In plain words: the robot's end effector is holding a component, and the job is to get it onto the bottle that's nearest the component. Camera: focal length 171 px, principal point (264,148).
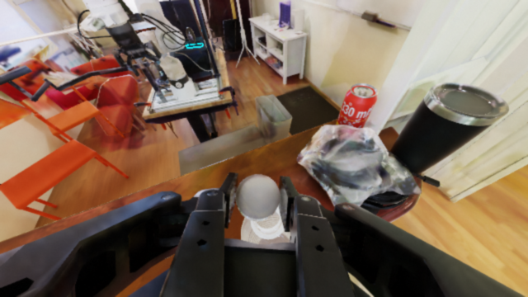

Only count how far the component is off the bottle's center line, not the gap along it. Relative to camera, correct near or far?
Near

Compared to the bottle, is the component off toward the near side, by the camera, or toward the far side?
Toward the far side, 3 mm.

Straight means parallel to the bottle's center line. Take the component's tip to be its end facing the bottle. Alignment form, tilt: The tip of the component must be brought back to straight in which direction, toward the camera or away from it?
The tip must be brought back 14.5° toward the camera.

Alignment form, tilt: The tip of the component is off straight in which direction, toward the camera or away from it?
The tip is off straight by 14.5° away from the camera.

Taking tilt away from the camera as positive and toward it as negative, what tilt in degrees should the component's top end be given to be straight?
+14.5°

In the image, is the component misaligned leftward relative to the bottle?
Yes

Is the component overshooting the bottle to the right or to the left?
left
